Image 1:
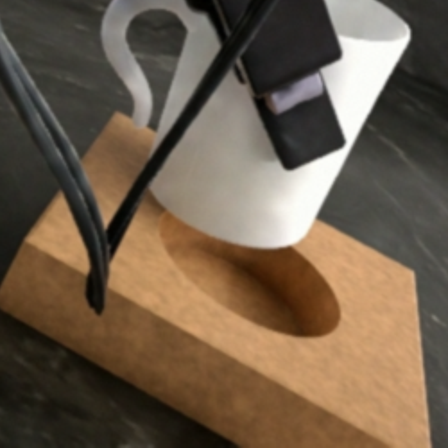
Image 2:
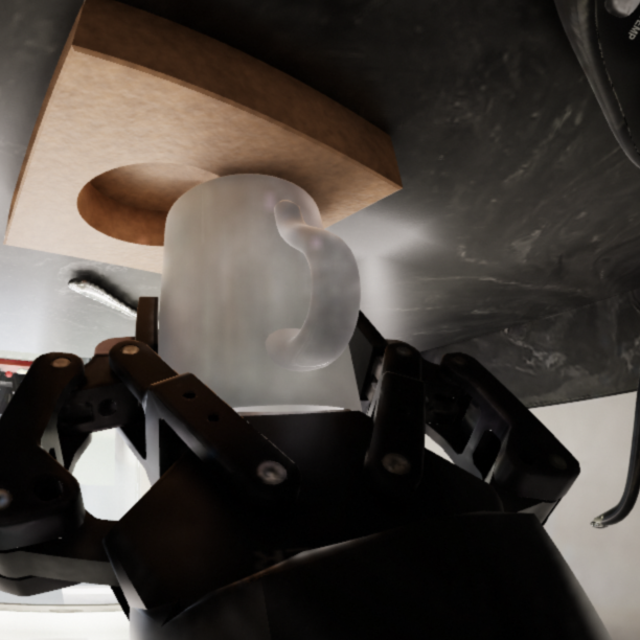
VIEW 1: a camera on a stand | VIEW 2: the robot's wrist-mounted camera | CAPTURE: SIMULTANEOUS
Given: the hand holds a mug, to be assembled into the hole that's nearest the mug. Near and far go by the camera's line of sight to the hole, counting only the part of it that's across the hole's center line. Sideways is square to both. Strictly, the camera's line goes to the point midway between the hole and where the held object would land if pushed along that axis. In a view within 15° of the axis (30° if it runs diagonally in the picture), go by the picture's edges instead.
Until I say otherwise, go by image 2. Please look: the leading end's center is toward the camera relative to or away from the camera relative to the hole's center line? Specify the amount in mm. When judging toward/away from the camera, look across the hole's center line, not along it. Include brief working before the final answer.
Image 2: leading end at (242, 222), hole at (161, 211)
Image 1: leading end at (224, 200), hole at (249, 266)
Let g be the gap along the axis, d the offset away from image 2's camera, and s the offset to the right in image 2
s ≈ 34.2 mm
In image 2 it looks 2.7 mm out along the axis: 0.87 g + 0.49 d - 0.05 s = 2.7
In image 1 it looks -20.5 mm across the axis (right is positive): 0.78 d - 0.62 s = -20.5
Solving: g = 4.6 mm, d = 0.9 mm
=> 0.9 mm away
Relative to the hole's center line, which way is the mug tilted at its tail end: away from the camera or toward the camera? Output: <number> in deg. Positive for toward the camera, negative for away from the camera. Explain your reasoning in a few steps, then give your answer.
If it were straight, the mug would be seen about 62° from end-on
It's seen about 54° from end-on
Its tail end leans 62 - 54 = 8° toward the camera, so its leading end points away from the camera
=> 8
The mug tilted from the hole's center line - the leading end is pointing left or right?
left
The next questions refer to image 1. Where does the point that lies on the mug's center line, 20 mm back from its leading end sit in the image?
(243, 155)
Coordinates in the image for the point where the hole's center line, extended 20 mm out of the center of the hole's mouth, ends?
(277, 221)
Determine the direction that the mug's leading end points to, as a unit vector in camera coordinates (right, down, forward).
[-0.25, 0.86, 0.44]
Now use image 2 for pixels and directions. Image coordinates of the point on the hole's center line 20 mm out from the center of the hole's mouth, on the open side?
(159, 254)
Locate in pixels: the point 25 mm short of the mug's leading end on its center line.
(247, 274)
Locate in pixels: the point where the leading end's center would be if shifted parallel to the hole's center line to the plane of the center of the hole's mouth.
(242, 213)
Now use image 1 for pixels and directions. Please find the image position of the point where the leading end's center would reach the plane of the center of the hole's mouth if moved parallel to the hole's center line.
(219, 209)
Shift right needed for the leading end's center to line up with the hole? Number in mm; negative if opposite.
19.7
